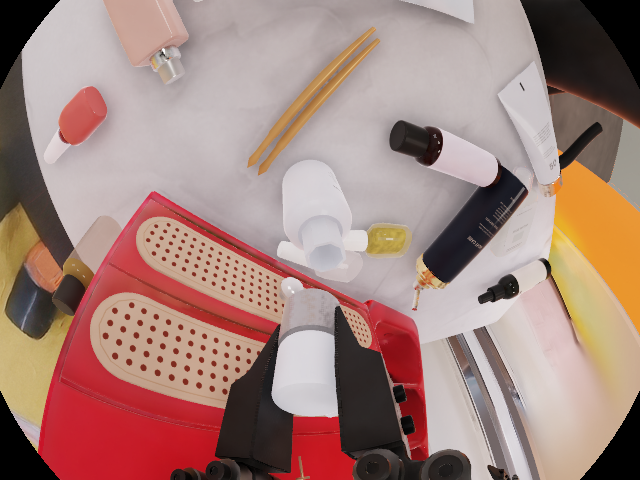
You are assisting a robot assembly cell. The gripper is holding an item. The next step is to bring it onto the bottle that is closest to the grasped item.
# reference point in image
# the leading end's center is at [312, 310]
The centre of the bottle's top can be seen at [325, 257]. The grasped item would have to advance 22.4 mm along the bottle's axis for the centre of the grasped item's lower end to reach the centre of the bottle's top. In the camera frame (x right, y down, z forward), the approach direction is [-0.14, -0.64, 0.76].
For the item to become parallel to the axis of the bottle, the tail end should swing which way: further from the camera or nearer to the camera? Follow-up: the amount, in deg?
further, 17°
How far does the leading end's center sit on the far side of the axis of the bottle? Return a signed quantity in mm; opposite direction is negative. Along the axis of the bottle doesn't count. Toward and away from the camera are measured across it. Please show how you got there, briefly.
Leading end at [312, 310], bottle at [325, 257]
Gap along the axis ≈ 22.4 mm
Pushed straight on, it lands at [307, 273]
Its miss has a component of 11.7 px further from the camera
Scale that way ≈ 1.42 px/mm
Offset = 11.7 / 1.42 = 8.2 mm
Answer: 8.2
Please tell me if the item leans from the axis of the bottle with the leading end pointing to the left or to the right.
right
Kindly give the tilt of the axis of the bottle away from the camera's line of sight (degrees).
45°
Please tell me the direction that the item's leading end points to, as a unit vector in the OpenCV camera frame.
[-0.01, -0.41, 0.91]
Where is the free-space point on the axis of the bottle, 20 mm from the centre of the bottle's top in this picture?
[333, 290]
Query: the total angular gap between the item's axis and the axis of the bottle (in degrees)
18°
